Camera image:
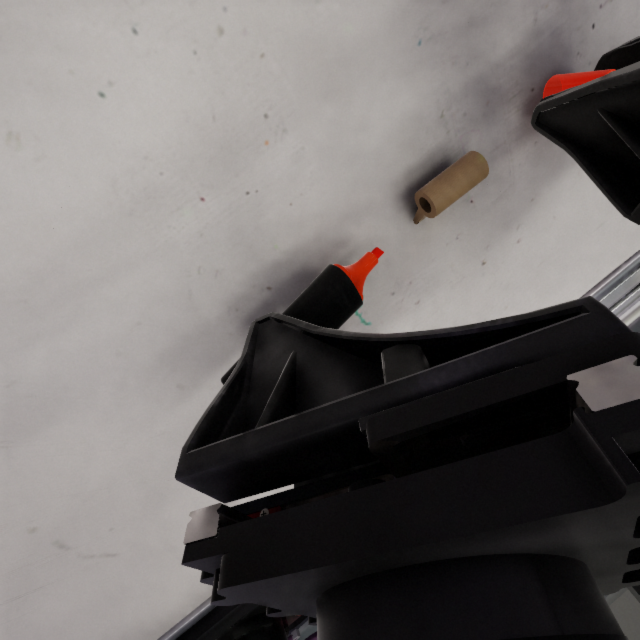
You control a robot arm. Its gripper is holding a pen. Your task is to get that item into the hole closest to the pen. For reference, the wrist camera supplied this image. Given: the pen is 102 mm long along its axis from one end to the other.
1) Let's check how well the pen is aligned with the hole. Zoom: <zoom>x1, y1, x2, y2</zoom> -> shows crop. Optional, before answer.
<zoom>300, 160, 450, 310</zoom>
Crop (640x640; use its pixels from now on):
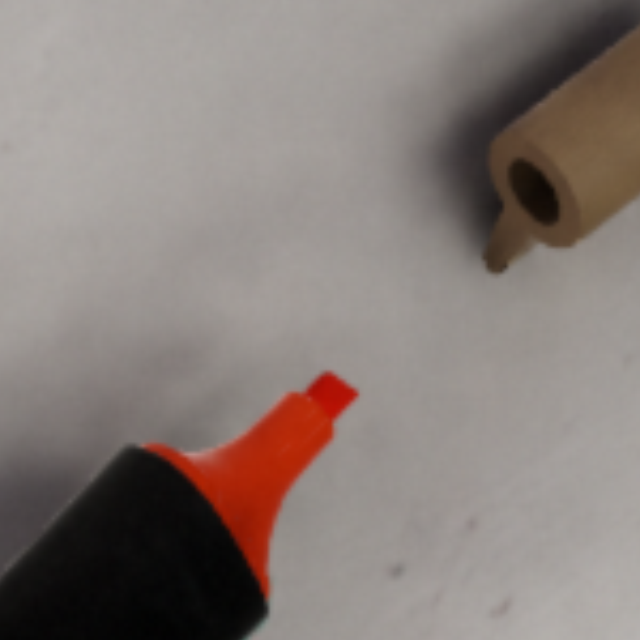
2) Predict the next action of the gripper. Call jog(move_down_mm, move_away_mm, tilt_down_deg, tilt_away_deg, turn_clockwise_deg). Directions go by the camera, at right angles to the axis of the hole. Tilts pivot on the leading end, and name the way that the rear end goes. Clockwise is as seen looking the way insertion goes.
jog(-4.0, 0.2, -7, 11, 0)
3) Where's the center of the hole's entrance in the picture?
(534, 192)
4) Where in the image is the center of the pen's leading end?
(345, 379)
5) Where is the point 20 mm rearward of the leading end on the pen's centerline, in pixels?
(238, 490)
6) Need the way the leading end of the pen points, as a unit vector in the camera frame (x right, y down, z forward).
[0.67, -0.70, 0.23]
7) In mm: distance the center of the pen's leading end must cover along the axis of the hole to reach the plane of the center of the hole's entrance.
32 mm
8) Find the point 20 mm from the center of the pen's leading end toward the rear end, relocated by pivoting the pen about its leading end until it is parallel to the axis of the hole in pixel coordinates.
(216, 480)
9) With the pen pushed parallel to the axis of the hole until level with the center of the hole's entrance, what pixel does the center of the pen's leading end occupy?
(553, 218)
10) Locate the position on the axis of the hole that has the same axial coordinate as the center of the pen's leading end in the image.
(325, 353)
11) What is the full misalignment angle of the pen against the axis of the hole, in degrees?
13
